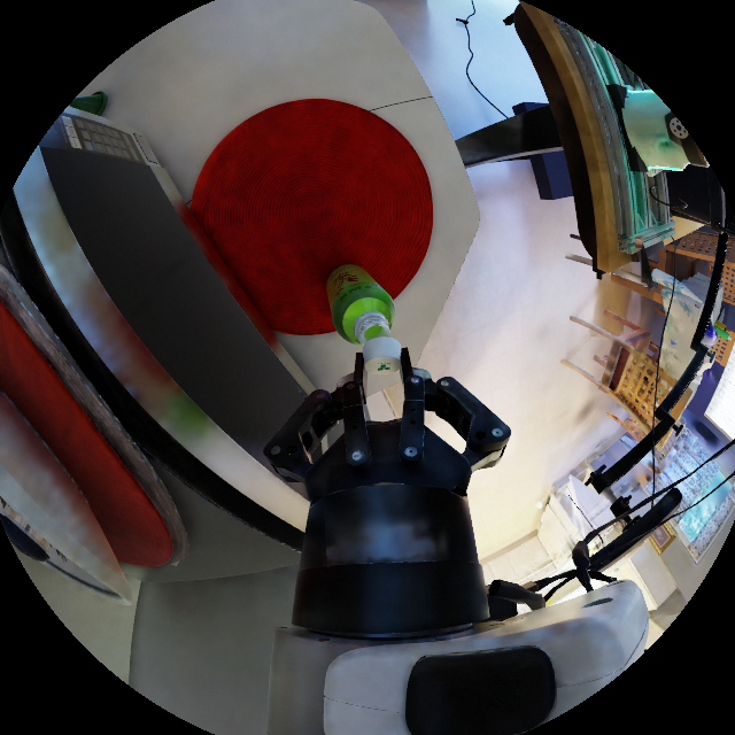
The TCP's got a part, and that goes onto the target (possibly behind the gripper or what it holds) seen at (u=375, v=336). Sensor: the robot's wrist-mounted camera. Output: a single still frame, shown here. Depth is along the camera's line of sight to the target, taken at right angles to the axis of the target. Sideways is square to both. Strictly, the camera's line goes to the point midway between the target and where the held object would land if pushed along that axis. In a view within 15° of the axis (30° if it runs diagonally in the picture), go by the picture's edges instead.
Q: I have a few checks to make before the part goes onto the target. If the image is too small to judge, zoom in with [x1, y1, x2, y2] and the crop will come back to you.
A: [320, 280, 440, 400]
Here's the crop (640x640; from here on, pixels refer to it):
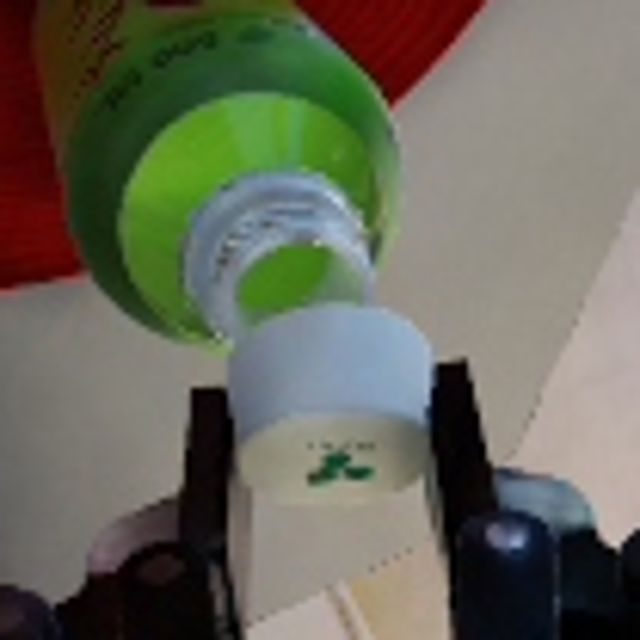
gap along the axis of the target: 19.4 mm
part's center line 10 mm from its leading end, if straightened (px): (344, 388)
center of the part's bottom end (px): (328, 358)

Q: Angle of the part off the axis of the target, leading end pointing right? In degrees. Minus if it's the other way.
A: 19

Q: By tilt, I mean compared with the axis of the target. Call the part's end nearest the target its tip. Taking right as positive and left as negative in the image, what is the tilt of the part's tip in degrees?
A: 19°

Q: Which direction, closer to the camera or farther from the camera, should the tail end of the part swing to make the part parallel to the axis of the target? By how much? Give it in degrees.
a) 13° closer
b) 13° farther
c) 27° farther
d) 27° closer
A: d

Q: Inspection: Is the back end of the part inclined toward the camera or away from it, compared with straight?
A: The back end is inclined 27° away from the camera.
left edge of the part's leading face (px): (230, 377)
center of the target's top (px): (297, 303)
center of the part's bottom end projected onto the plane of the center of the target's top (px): (300, 305)
